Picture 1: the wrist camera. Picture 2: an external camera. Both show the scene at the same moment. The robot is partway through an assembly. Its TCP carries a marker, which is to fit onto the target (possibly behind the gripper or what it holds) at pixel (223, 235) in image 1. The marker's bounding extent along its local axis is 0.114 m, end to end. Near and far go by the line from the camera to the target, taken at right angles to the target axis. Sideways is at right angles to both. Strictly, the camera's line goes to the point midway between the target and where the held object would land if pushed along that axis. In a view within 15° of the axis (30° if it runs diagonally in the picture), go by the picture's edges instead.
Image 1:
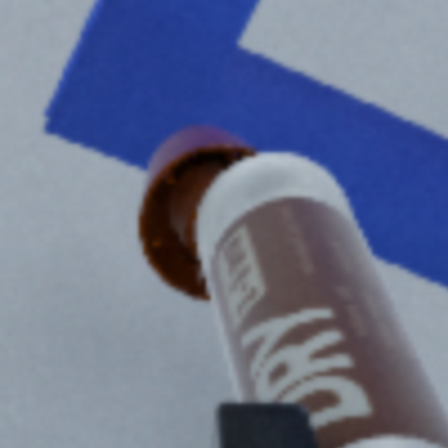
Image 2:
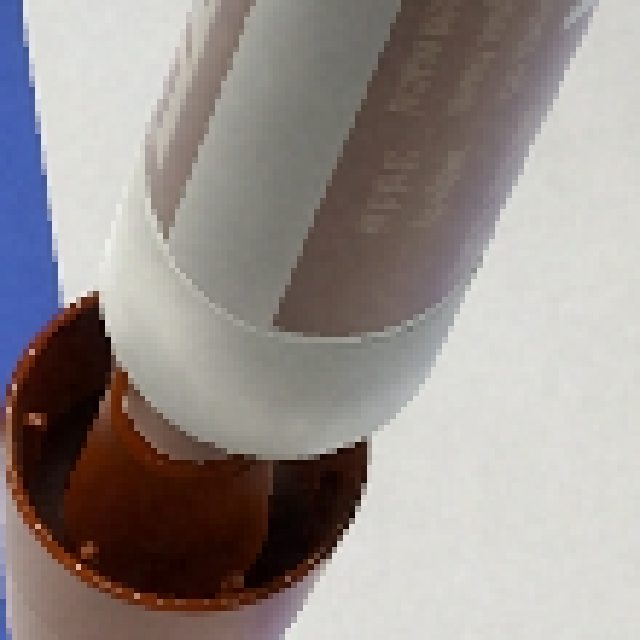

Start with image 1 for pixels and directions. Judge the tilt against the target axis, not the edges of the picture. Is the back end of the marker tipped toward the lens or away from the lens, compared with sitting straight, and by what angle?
Away from the lens, 3.2°
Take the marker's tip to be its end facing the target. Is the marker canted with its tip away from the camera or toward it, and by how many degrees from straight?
Tip toward the camera, 3.2°
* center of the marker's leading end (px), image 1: [272, 226]
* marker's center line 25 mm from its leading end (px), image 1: [298, 299]
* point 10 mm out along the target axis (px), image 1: [231, 257]
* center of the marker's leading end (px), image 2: [272, 297]
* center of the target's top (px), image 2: [196, 398]
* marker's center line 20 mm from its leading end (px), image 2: [332, 148]
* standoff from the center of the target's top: 3.4 mm
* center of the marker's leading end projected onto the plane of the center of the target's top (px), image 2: [264, 324]
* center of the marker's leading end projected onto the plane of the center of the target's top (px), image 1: [268, 219]
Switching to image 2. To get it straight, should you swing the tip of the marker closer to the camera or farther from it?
closer
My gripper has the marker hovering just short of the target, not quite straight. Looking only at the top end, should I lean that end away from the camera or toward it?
Away from the camera.
